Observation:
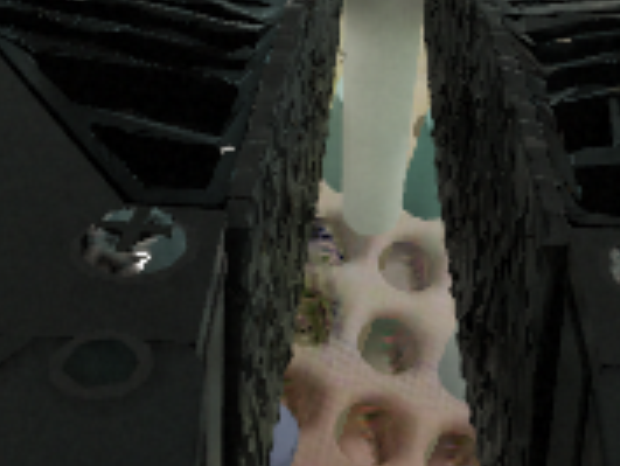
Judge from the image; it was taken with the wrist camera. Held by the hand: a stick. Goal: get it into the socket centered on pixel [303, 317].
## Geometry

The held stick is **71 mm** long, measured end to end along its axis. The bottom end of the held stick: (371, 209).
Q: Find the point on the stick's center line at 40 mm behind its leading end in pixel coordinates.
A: (381, 40)

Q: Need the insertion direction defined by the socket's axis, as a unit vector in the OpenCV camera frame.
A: [-0.19, 0.75, 0.63]

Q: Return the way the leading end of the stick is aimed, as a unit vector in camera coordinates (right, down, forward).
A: [-0.02, 0.65, 0.76]

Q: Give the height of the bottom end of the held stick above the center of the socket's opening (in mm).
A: 22.0 mm

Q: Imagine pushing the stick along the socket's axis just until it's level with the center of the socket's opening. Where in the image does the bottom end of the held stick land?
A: (341, 302)

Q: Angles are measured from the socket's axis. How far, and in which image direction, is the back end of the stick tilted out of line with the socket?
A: 7° to the left

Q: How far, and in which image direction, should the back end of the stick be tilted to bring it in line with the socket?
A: 7° to the right

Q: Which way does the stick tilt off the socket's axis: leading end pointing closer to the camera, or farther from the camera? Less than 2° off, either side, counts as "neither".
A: farther

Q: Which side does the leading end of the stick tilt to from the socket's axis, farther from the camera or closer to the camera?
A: farther

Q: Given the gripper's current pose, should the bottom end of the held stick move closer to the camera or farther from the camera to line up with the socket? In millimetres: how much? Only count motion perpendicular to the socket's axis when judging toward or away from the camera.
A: closer, 4.4 mm
